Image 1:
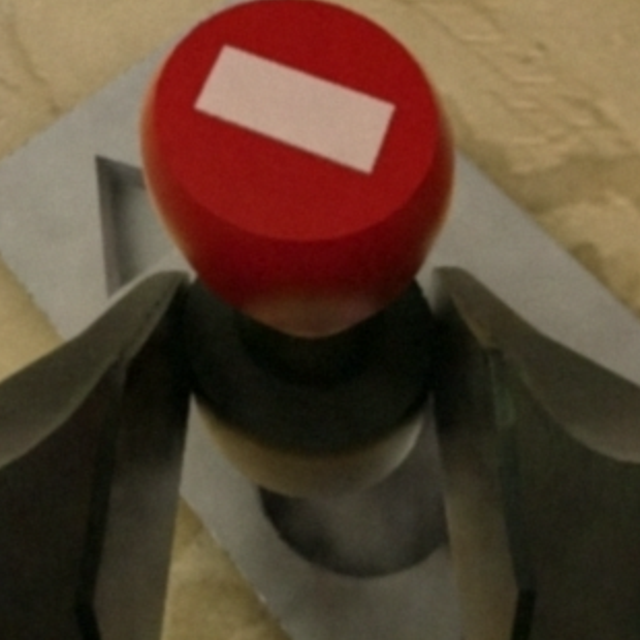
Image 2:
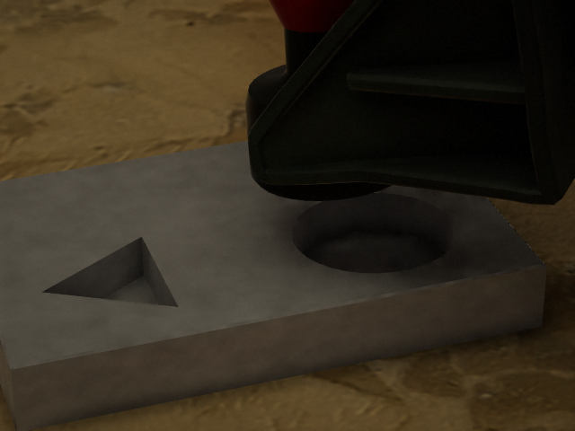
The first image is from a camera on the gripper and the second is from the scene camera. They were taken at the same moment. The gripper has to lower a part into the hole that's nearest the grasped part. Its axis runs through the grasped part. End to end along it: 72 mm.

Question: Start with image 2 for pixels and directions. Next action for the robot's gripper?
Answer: Tilt the part's top 4.6 deg right and 4.7 deg closer to the camera, pivoting on its leading end. Shift the part 10.1 mm right and 3.5 mm farther from the camera. Then guide it straight in.
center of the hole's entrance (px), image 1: (356, 458)
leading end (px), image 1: (309, 383)
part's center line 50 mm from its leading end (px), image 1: (291, 226)
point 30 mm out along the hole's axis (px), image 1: (346, 418)
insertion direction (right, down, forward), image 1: [0.07, 0.42, 0.91]
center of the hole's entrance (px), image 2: (374, 231)
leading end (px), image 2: (333, 169)
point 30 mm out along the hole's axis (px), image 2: (376, 124)
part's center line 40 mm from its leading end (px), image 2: (321, 11)
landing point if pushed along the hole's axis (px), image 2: (332, 238)
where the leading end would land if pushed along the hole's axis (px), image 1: (319, 412)
